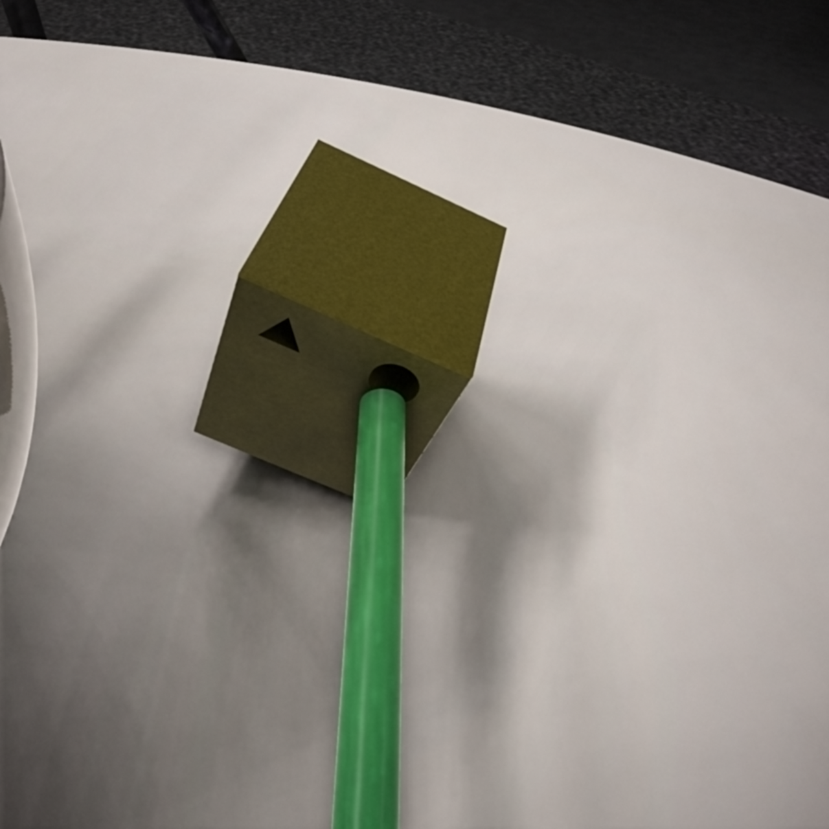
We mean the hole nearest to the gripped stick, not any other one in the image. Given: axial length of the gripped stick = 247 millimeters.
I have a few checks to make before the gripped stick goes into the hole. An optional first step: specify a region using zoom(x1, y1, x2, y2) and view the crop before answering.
zoom(270, 320, 490, 540)
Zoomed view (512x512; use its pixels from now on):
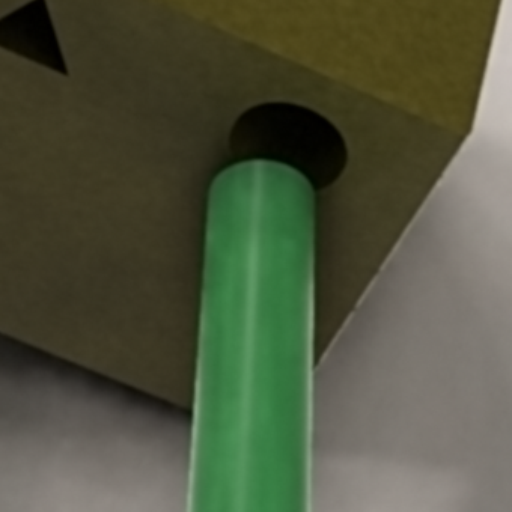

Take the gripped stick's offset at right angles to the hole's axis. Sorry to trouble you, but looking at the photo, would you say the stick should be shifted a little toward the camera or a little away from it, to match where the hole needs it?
toward

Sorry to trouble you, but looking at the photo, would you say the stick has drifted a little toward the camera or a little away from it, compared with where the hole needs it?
away

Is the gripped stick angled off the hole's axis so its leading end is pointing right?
no

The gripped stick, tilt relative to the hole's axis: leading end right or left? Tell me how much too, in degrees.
left, 11 degrees

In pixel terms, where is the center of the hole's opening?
[288, 148]

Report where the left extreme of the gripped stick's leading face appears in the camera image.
[209, 188]

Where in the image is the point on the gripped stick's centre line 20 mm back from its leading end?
[251, 409]

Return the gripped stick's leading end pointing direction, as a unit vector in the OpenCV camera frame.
[0.01, -0.74, 0.68]

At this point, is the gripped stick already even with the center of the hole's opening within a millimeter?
yes

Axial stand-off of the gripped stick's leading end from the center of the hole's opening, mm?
1 mm

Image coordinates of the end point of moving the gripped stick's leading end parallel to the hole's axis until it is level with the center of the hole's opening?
[264, 188]

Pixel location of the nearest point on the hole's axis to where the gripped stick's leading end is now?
[285, 157]
